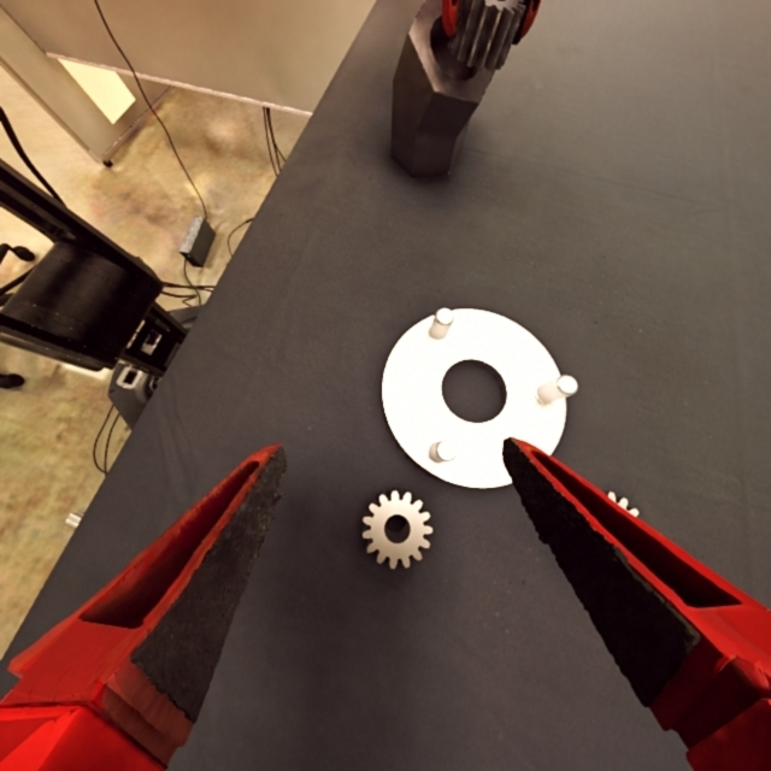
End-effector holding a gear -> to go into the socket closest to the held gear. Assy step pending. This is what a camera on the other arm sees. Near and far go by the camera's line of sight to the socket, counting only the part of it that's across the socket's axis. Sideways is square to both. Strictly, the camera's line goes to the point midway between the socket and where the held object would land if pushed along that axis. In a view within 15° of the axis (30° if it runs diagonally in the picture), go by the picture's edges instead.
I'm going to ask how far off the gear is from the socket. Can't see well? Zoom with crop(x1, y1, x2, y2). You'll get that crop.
crop(370, 0, 560, 190)
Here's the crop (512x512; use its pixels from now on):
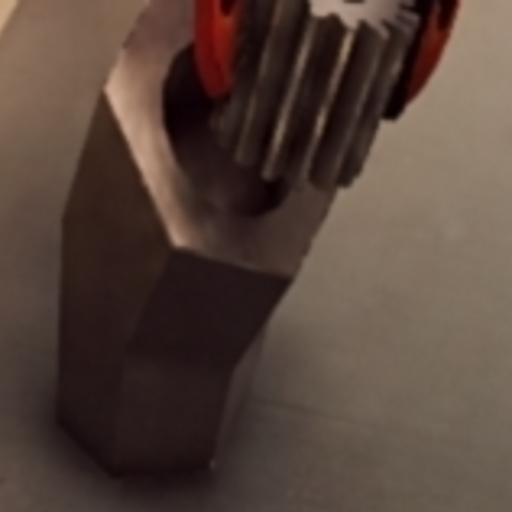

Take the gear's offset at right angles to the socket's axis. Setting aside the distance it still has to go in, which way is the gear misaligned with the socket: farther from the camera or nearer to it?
Nearer

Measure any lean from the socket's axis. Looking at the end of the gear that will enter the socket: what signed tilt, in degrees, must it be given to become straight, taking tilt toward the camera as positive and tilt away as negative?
-19°

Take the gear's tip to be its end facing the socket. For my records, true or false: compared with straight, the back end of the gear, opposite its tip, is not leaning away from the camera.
False

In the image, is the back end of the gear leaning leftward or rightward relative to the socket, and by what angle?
Leftward, 16°

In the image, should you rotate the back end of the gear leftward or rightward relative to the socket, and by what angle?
Rightward, 16°

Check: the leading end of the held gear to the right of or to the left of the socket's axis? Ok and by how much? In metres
Right, 0.0144 m

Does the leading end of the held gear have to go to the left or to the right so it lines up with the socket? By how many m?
Left, 0.0144 m

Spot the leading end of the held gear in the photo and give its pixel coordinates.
[285, 147]

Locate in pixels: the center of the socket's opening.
[232, 128]

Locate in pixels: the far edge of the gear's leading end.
[306, 118]

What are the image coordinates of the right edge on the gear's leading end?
[358, 178]

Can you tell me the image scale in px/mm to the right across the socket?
4.0

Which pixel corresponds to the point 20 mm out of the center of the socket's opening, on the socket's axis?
[275, 38]

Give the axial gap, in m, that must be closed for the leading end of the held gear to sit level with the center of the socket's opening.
0.0118 m

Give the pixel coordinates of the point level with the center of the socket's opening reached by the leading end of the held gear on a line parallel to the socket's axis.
[259, 194]

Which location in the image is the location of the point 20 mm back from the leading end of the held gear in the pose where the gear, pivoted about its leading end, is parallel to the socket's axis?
[335, 54]

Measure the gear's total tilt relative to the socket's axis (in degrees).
25°
